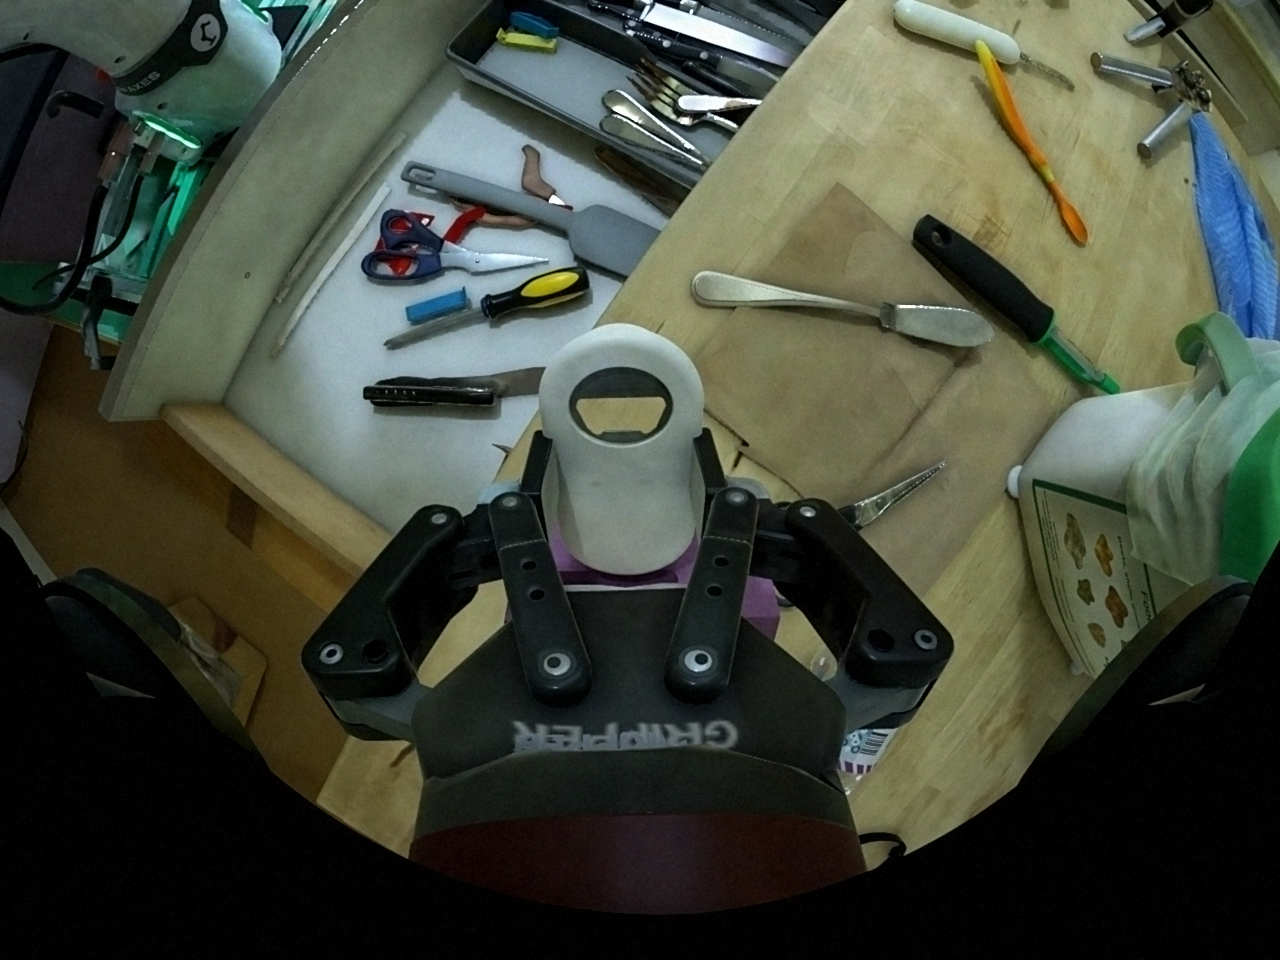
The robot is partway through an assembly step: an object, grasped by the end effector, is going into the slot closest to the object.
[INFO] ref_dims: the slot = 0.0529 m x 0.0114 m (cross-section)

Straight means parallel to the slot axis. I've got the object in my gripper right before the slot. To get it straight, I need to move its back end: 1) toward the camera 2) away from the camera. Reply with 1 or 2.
2

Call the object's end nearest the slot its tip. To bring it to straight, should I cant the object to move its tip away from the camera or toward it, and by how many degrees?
Tip toward the camera, 3°

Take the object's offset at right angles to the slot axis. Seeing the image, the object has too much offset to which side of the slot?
The right

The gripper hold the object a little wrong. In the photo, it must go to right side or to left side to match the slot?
Left side

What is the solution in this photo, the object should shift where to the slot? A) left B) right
A

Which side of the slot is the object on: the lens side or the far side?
the far side

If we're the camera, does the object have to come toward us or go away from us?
toward us

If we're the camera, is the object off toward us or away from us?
away from us
